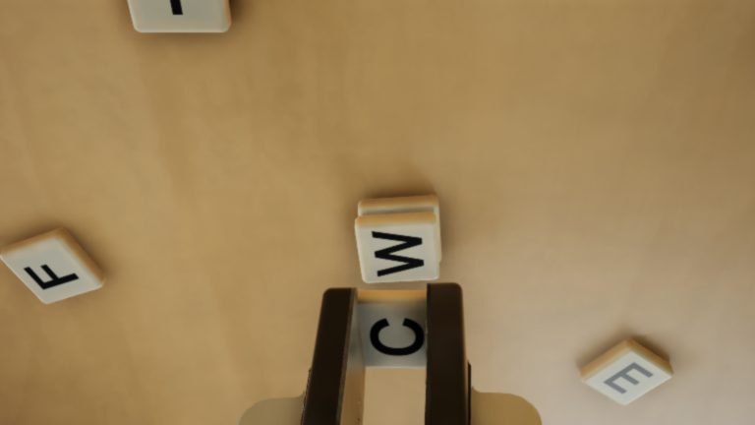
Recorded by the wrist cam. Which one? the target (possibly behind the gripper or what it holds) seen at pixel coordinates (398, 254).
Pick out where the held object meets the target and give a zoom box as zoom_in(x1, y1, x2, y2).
zoom_in(290, 180, 490, 380)
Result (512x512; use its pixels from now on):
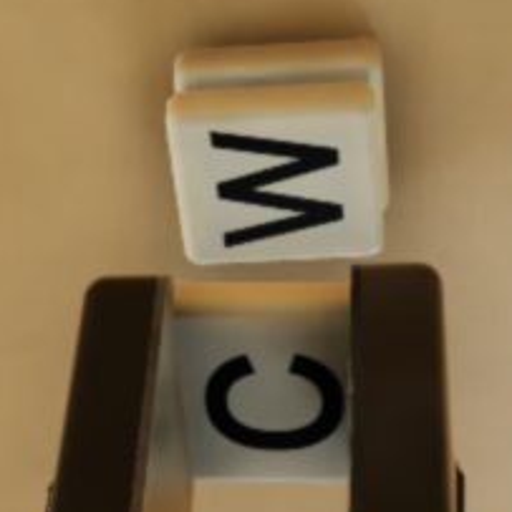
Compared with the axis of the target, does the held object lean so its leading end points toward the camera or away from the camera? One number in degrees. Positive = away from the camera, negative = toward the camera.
+11
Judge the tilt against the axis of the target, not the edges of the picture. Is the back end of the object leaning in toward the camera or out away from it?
toward
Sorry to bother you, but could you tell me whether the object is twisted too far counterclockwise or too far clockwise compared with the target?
Clockwise
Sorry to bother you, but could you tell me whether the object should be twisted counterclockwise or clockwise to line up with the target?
Counterclockwise
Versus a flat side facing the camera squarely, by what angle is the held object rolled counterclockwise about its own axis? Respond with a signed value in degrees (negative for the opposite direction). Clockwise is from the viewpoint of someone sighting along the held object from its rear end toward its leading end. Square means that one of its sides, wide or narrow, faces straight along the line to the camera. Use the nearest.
+5
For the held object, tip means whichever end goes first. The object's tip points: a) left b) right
b
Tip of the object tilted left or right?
Right
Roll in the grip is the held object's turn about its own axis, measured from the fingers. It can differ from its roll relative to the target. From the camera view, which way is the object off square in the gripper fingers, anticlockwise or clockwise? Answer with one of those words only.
clockwise
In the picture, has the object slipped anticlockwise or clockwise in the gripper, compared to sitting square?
clockwise
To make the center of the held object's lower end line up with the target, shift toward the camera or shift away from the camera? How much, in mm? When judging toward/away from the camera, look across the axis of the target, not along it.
Toward, 5 mm
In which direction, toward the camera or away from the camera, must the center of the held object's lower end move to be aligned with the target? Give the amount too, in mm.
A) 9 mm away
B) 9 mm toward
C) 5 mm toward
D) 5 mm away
C
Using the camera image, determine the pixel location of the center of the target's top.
(277, 190)
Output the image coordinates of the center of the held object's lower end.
(275, 368)
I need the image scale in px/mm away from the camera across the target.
8.2
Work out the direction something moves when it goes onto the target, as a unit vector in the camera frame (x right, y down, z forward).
[0.03, -0.63, 0.78]
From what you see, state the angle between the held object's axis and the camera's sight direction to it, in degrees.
37°
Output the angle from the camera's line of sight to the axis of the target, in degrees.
42°
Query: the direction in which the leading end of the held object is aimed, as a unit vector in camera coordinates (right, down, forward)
[0.07, -0.47, 0.88]
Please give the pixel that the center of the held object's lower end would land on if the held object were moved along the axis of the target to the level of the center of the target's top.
(277, 227)
